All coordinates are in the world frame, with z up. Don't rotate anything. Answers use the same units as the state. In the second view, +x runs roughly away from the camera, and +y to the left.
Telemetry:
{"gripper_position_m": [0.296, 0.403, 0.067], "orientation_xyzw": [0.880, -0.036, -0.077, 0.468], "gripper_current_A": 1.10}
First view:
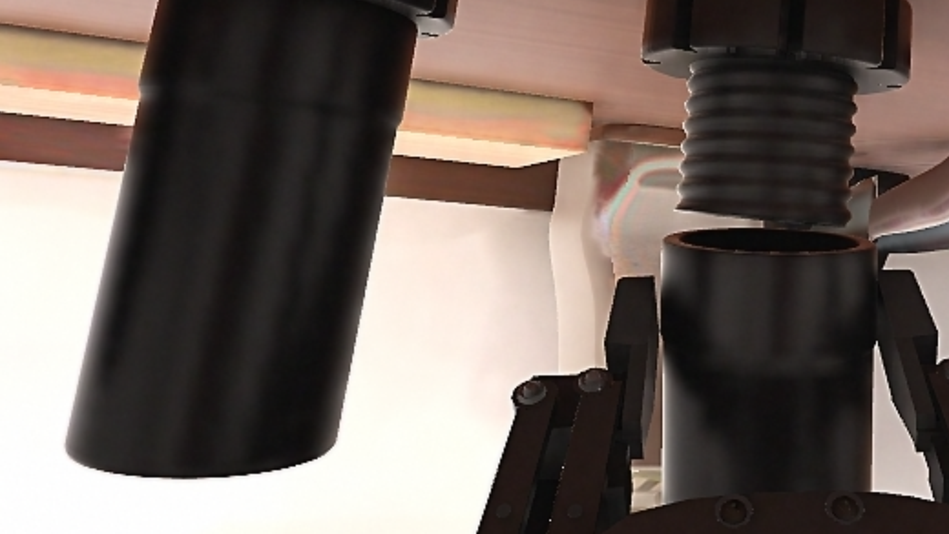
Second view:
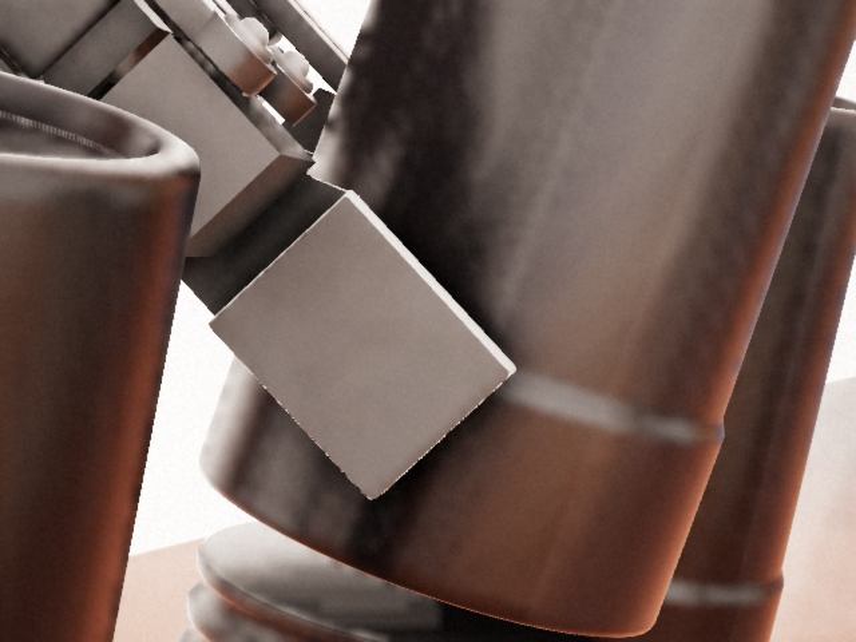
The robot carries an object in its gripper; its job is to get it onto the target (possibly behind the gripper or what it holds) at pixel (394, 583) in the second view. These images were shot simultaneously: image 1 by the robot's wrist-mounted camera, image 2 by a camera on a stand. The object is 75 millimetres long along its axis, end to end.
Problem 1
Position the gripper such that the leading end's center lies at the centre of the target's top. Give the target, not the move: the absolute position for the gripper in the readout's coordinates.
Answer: [0.294, 0.405, 0.063]
